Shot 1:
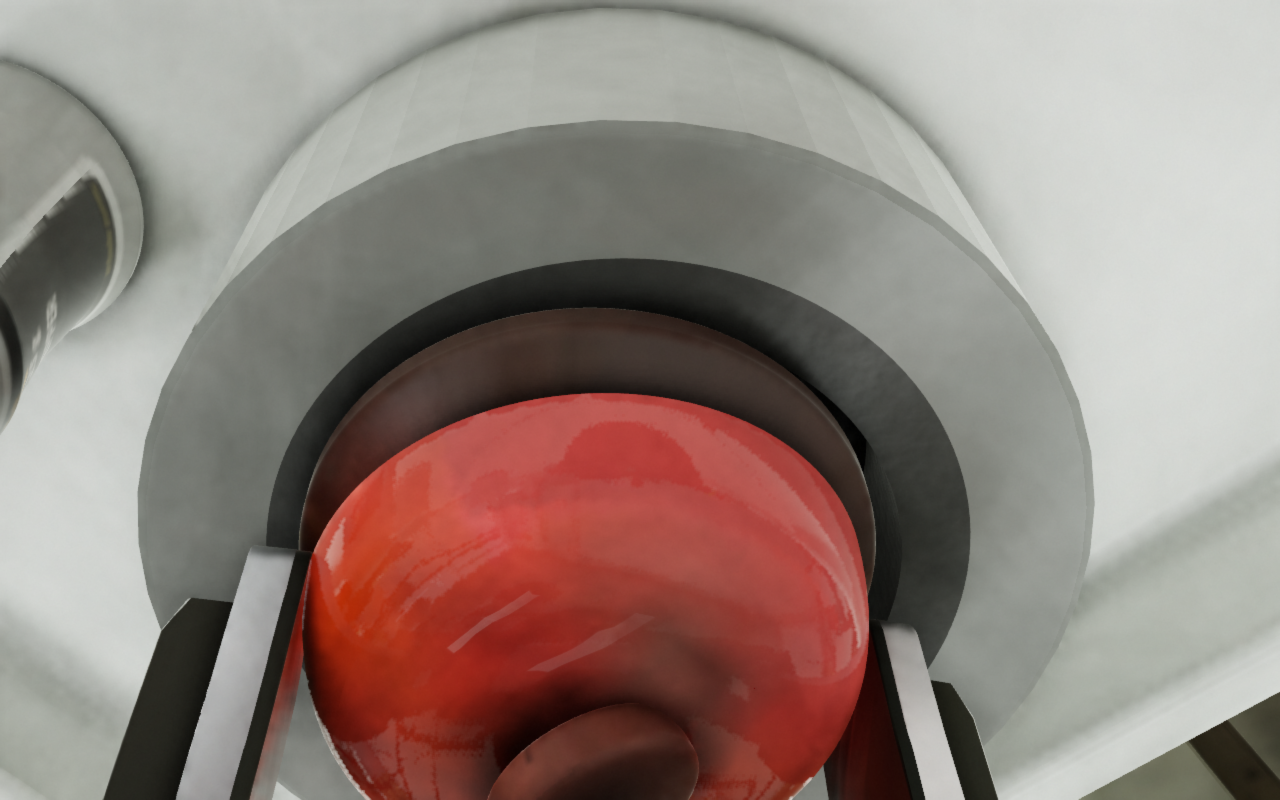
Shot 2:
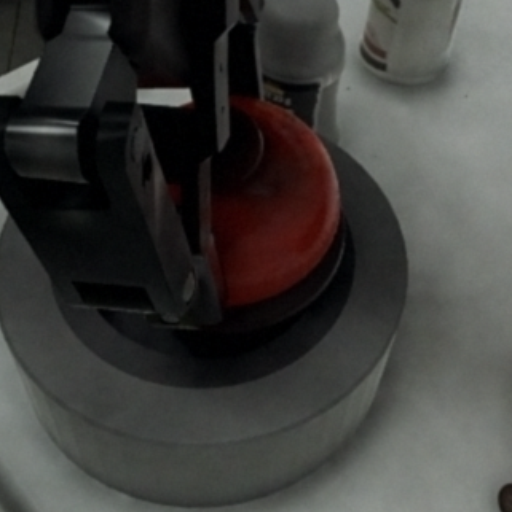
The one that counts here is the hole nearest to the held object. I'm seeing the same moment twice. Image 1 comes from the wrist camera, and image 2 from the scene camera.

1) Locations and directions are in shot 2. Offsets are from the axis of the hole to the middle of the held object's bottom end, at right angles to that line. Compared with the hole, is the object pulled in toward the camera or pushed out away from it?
Pushed out
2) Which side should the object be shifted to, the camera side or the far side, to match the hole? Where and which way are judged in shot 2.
The camera side, 4 mm.
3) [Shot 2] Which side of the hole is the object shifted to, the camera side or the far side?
The far side, 4 mm.
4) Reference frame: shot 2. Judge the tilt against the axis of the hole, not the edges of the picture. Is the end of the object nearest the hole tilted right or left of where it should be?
right
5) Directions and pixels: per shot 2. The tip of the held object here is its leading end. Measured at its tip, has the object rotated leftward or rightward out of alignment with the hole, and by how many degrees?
Rightward, 2°
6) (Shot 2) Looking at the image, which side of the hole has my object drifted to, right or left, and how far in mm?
Right, 7 mm
